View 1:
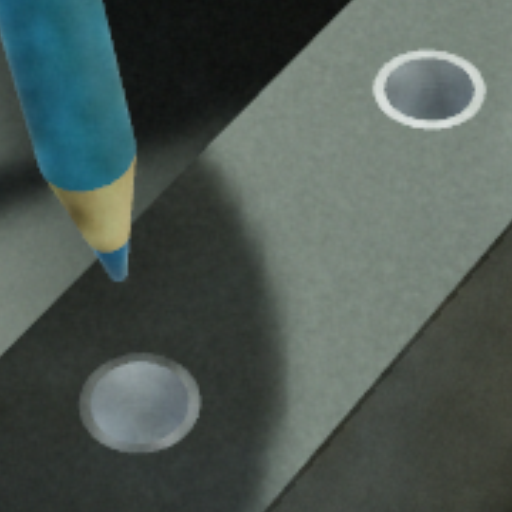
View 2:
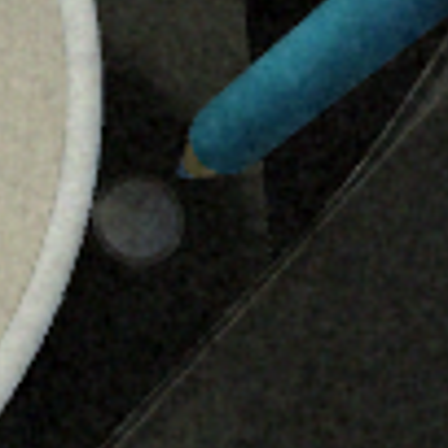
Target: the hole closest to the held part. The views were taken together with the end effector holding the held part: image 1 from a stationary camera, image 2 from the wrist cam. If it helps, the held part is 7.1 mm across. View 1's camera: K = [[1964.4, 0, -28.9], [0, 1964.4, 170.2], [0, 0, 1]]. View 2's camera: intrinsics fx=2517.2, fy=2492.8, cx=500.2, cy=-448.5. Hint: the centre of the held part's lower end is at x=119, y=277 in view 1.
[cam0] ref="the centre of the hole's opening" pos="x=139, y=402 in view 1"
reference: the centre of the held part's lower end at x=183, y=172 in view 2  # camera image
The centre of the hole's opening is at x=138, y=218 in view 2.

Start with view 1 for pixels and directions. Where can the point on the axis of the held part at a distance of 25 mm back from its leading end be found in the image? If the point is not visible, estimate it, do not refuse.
x=60, y=52

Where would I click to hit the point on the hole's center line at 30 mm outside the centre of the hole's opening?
x=113, y=159

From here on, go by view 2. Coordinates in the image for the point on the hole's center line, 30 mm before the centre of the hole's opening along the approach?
x=239, y=128

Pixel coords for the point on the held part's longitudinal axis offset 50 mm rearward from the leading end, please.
x=353, y=33

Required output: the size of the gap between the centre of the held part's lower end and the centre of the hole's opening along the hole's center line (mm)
16.0 mm

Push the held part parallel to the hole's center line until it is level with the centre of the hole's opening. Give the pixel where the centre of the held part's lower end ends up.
x=131, y=218

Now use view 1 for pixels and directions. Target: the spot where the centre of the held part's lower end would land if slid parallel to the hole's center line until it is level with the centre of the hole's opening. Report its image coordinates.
x=132, y=397

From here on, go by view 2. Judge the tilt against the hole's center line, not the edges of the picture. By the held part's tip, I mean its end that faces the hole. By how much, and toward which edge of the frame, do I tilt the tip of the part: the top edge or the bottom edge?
4° toward the bottom edge

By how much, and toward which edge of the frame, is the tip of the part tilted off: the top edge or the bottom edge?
4° toward the top edge

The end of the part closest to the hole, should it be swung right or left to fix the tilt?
It should be swung left.

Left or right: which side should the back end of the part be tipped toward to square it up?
Right
